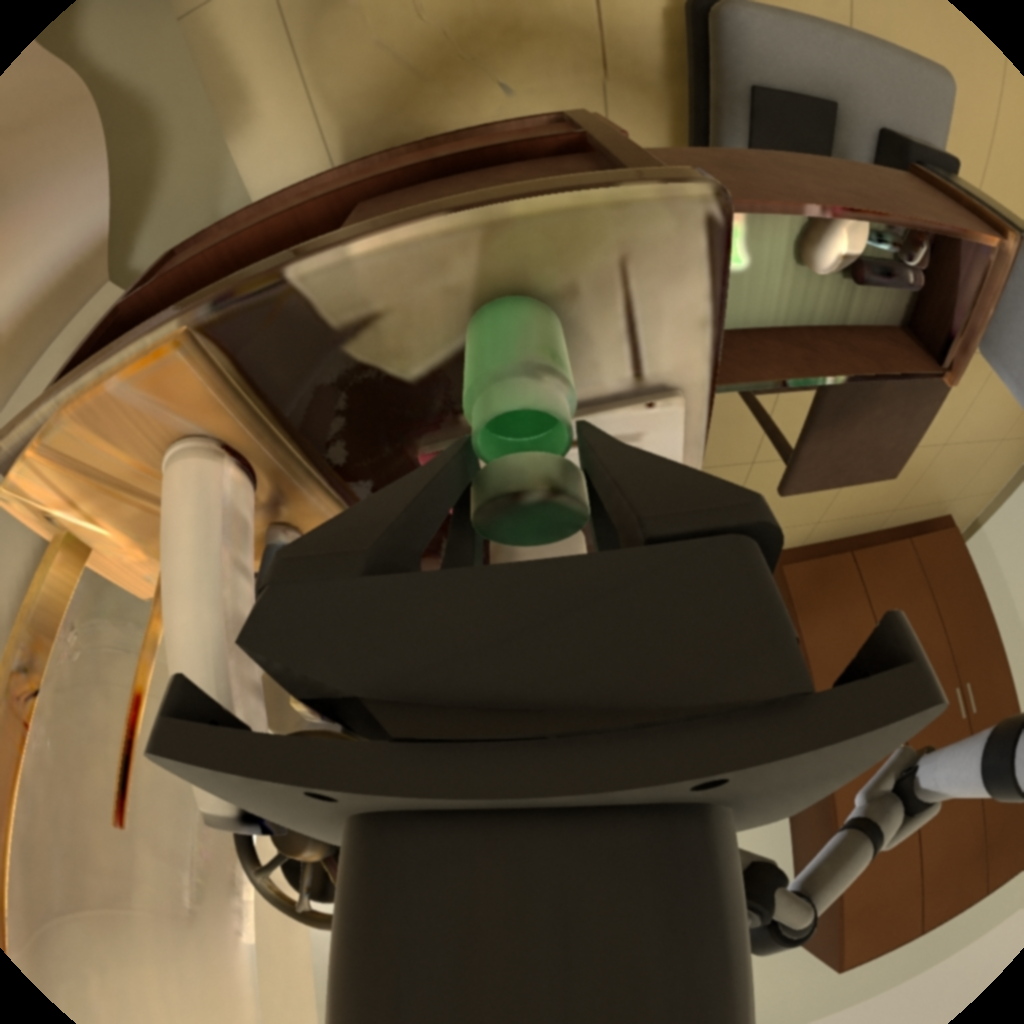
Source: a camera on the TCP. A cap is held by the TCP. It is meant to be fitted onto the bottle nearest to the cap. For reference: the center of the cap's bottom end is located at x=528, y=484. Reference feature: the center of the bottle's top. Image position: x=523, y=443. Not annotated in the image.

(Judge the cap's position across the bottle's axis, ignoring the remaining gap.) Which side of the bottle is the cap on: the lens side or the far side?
the far side
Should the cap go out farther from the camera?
No
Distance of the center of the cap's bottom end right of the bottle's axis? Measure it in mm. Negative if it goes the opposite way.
1
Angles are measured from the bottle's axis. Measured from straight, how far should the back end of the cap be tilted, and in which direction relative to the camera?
4°, toward the camera
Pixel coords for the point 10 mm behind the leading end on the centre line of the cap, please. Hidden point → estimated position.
x=530, y=518
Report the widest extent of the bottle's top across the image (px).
103
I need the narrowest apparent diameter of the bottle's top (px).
69
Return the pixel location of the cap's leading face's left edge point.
x=471, y=489
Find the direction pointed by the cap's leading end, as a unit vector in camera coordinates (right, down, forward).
[-0.04, -0.87, 0.50]
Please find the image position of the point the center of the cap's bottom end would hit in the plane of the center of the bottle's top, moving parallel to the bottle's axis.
x=527, y=474
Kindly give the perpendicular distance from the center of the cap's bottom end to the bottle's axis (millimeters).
13
